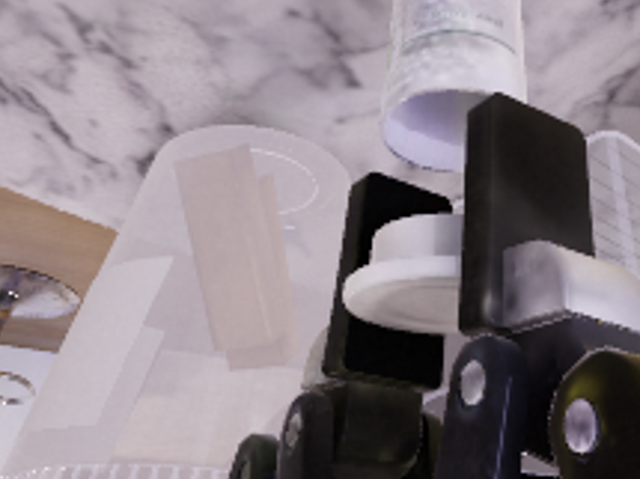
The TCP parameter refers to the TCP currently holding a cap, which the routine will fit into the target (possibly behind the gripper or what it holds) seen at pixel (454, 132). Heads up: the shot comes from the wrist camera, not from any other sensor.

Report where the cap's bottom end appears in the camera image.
[451, 244]
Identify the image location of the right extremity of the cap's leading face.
[529, 246]
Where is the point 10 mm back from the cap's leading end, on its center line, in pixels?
[449, 303]
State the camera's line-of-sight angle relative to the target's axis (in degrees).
55
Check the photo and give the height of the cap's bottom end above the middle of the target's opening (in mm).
23.9
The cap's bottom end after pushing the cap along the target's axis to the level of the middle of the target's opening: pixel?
[454, 130]
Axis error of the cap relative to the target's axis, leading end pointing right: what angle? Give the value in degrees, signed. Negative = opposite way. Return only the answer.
0
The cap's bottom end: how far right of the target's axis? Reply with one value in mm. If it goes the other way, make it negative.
0.0
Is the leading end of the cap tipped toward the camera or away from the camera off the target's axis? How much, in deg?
6° toward
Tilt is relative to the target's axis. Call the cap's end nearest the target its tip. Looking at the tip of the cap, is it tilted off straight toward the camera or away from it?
Toward
